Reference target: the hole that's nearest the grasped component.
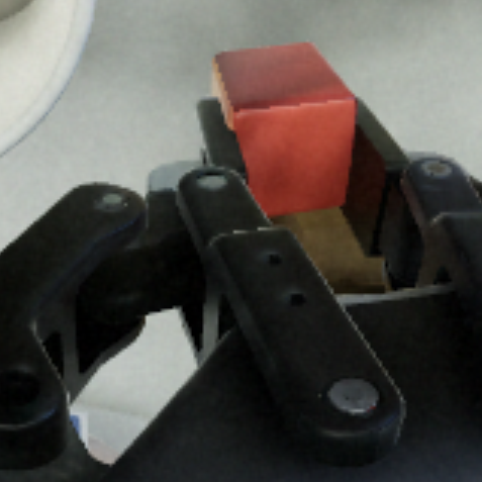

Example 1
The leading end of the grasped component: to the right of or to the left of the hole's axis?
left

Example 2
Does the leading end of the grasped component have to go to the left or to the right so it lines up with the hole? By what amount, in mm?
19 mm right

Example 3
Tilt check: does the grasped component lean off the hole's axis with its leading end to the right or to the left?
right

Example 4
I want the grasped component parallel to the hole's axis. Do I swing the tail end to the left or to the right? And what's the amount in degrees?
3° right

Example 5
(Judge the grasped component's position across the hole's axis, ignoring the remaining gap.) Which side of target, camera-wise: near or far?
Near.

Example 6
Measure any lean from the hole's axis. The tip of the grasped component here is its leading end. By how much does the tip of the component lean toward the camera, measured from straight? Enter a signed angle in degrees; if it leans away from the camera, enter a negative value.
-8°

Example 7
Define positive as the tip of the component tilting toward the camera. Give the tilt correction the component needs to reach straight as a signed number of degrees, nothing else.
8

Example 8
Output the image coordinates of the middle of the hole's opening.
(350, 203)

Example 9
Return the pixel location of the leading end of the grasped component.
(276, 179)

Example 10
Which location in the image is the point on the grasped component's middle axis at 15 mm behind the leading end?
(278, 122)

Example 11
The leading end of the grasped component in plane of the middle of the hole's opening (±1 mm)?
no

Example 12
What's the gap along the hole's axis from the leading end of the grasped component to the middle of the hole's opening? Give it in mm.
11 mm

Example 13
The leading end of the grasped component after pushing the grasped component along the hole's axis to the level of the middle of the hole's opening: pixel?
(272, 222)

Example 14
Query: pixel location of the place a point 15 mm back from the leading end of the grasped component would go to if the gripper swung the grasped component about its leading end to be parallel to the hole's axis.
(282, 119)
